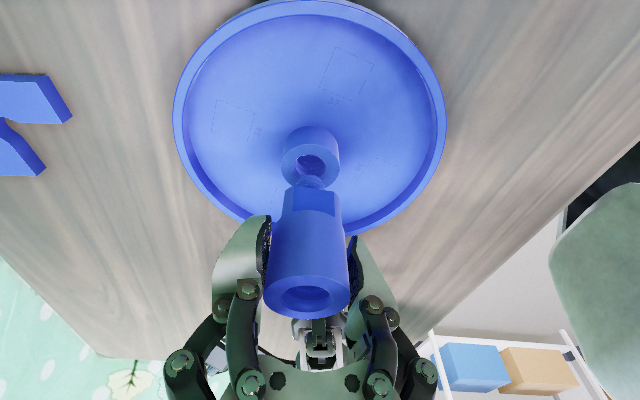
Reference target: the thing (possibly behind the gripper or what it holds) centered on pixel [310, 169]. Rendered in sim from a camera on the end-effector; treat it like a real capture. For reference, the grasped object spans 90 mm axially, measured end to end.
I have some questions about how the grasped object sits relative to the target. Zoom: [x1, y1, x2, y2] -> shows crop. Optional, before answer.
[230, 90, 410, 270]
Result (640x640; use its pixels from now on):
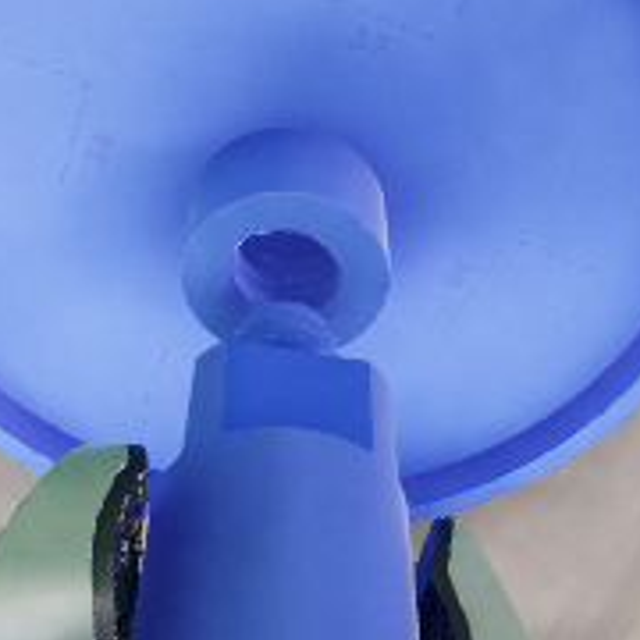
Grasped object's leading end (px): (285, 331)
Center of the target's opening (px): (284, 283)
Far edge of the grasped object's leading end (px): (283, 363)
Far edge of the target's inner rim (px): (282, 331)
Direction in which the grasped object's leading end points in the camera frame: [-0.01, -0.68, 0.74]
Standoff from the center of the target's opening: 8.8 mm
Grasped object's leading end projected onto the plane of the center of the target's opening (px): (286, 304)
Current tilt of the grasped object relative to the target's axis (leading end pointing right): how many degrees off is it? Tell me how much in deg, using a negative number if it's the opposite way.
0
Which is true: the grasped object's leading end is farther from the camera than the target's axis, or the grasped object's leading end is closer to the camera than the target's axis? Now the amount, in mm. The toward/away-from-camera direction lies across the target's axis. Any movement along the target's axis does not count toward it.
Farther, 5.5 mm
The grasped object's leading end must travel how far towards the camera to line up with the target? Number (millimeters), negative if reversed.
5.5
